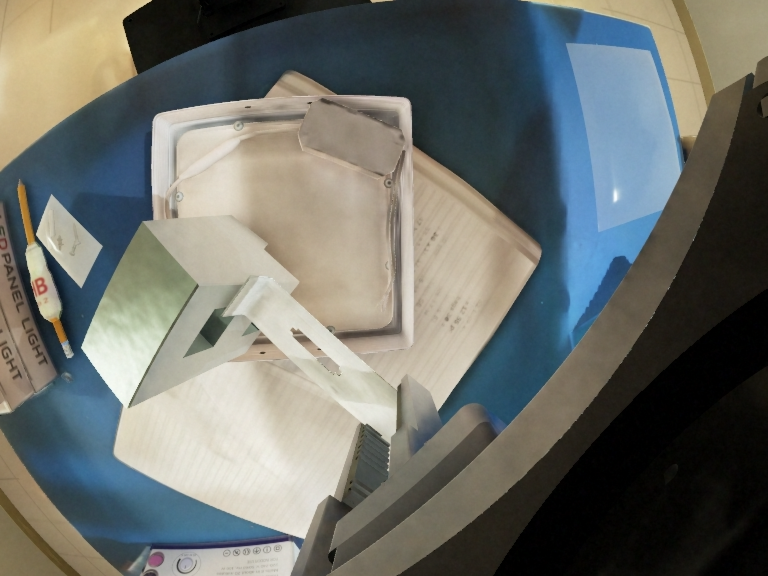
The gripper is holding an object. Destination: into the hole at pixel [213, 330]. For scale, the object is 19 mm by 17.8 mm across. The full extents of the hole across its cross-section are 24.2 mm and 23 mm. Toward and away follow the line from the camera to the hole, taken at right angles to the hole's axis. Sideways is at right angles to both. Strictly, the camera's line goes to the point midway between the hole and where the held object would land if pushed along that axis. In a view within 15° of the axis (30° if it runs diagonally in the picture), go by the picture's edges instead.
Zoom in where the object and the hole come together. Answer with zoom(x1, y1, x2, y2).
zoom(110, 190, 350, 430)
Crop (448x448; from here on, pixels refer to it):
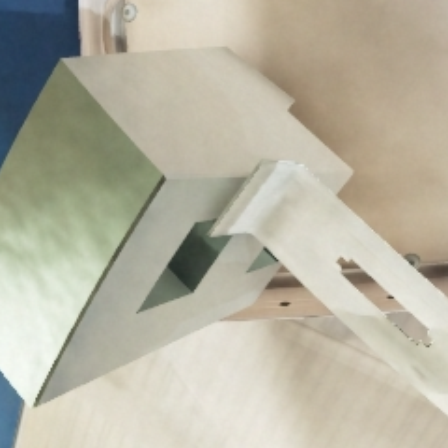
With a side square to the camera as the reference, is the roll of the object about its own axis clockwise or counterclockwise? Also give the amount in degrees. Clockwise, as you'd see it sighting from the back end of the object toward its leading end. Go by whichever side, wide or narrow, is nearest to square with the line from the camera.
counterclockwise, 20 degrees
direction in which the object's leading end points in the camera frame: [-0.75, -0.65, 0.07]
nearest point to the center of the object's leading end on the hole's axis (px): [200, 268]
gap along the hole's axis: 2 mm
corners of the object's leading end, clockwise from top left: [261, 158], [300, 162], [249, 228], [206, 234]
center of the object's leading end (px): [255, 196]
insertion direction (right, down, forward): [-0.76, -0.65, 0.02]
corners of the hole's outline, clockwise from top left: [195, 222], [248, 213], [192, 293], [136, 313]
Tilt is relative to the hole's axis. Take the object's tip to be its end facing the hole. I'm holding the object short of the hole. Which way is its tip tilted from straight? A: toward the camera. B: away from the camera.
B
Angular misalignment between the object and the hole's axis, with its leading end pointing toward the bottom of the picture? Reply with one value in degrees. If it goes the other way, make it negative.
-2
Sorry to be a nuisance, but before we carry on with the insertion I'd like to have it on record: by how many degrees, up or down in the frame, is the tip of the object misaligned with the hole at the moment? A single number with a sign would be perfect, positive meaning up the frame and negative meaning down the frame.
+2°
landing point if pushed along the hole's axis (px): [248, 190]
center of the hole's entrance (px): [193, 261]
